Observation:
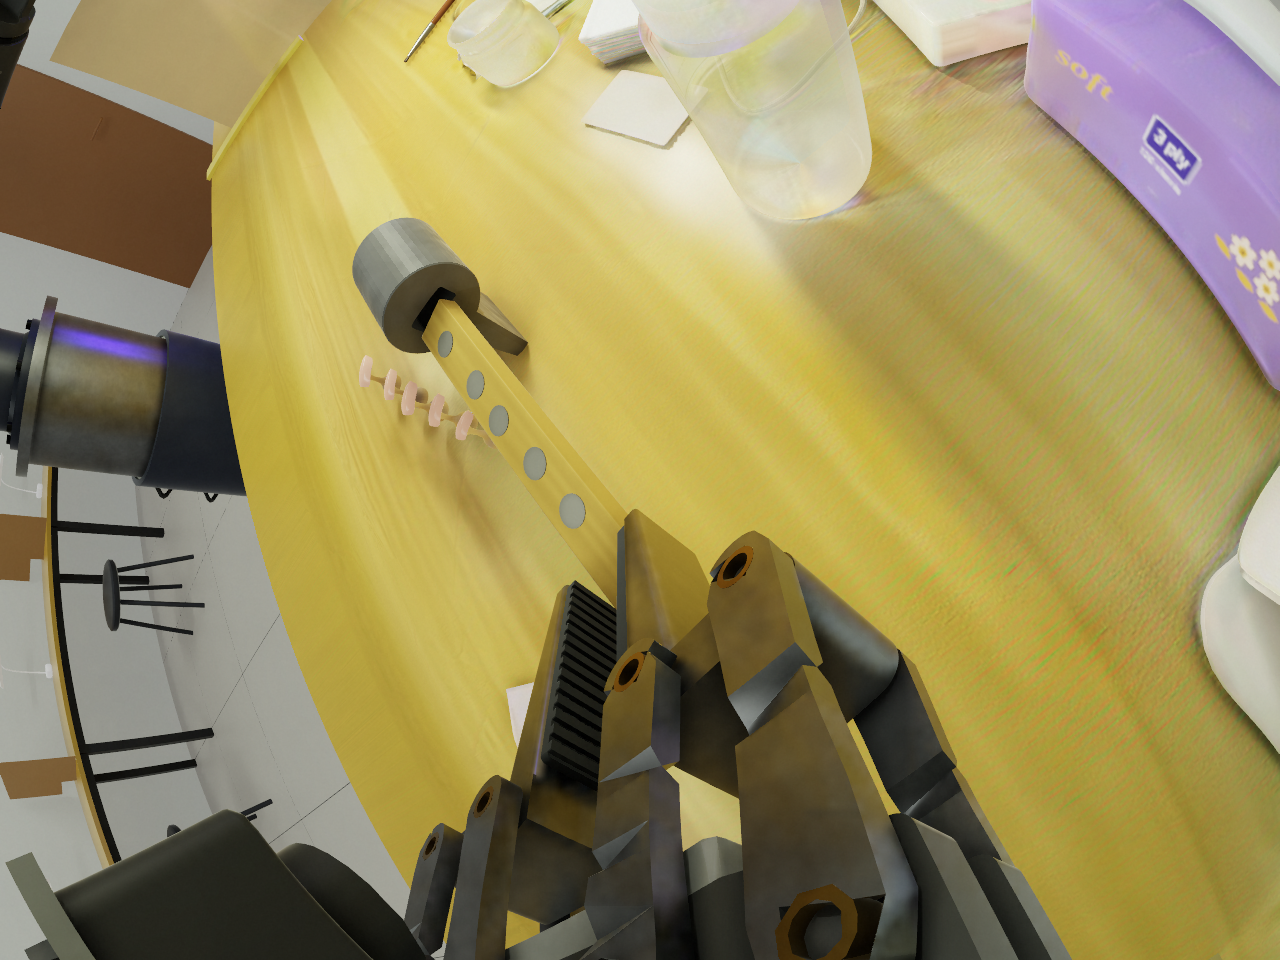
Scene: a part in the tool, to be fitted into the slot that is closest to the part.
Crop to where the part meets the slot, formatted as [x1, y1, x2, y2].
[330, 250, 520, 440]
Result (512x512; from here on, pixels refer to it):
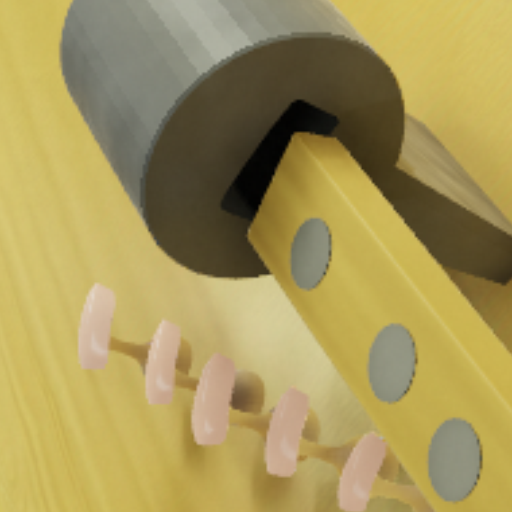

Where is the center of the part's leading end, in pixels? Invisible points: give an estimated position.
(290, 186)

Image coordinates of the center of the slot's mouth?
(278, 162)

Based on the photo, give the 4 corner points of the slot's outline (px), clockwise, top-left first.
(294, 96), (341, 118), (263, 226), (215, 207)

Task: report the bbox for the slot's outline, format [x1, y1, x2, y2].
[215, 96, 341, 226]

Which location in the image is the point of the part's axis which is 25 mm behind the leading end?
(362, 285)

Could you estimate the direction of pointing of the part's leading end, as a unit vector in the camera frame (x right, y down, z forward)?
[-0.60, -0.69, 0.41]

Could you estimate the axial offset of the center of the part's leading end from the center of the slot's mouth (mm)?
2.2

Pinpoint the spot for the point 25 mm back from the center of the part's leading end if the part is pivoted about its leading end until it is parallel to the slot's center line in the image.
(365, 288)

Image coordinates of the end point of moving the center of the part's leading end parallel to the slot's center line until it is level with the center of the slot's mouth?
(284, 178)

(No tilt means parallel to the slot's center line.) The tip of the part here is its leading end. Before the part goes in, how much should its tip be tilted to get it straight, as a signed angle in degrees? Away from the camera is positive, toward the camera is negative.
-2°

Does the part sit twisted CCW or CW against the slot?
It sits twisted 13° CCW.

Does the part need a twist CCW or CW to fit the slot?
It needs a 13° twist CW.

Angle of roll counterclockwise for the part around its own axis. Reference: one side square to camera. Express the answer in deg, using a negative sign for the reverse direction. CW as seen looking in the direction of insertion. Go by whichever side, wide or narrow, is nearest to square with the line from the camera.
36

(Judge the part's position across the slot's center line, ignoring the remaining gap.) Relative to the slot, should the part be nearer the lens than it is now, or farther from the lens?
Nearer

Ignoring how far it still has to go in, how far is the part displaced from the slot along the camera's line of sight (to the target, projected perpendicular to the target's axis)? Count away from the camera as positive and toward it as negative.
+3.2 mm
